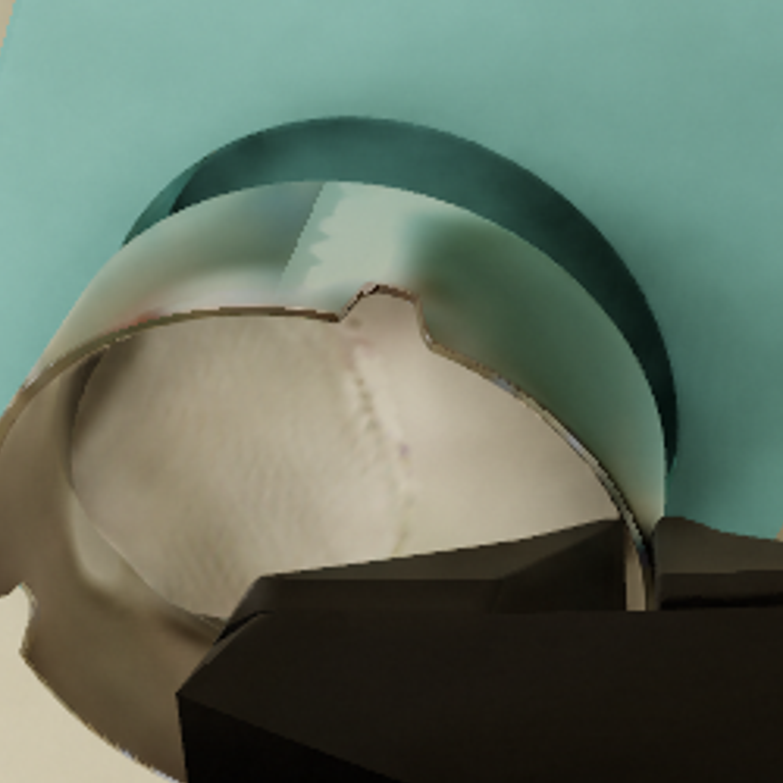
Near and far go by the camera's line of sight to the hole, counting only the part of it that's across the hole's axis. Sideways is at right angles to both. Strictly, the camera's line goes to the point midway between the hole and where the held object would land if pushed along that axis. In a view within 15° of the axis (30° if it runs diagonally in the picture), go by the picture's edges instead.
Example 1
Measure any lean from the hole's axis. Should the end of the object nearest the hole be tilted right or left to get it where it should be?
right

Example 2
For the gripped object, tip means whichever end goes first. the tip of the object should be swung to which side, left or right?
right

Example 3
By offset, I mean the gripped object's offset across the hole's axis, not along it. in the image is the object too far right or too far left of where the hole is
too far right

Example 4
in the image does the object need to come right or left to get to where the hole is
left

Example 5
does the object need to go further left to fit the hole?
yes

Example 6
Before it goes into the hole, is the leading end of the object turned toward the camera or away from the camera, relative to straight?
toward

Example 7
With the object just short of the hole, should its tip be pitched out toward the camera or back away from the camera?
Back away from the camera
